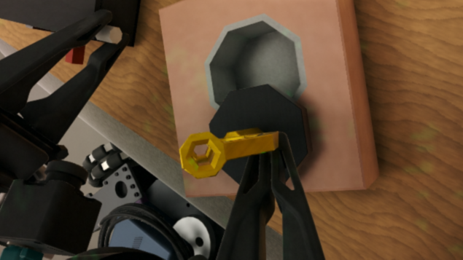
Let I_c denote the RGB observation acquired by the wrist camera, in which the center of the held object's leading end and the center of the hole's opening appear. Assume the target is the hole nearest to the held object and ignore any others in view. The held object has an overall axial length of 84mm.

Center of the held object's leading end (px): (263, 135)
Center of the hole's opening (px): (251, 73)

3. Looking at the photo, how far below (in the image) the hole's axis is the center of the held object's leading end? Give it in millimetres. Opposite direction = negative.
30.0

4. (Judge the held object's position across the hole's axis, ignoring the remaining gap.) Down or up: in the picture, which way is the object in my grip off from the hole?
down
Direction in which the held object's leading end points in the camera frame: [0.43, -0.07, 0.90]
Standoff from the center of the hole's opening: 1.8 mm
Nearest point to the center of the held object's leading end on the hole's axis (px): (250, 73)
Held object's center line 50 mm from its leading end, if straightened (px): (202, 147)
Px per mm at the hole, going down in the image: 2.1
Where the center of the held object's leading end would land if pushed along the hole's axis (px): (264, 135)

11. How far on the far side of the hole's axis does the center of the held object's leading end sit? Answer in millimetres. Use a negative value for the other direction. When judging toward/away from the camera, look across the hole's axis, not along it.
-6.3

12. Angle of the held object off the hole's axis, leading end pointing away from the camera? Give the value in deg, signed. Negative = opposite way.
5

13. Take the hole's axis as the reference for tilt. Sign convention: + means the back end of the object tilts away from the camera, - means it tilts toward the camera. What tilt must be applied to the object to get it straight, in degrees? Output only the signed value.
+5
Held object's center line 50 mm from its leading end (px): (212, 147)
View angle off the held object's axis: 22°
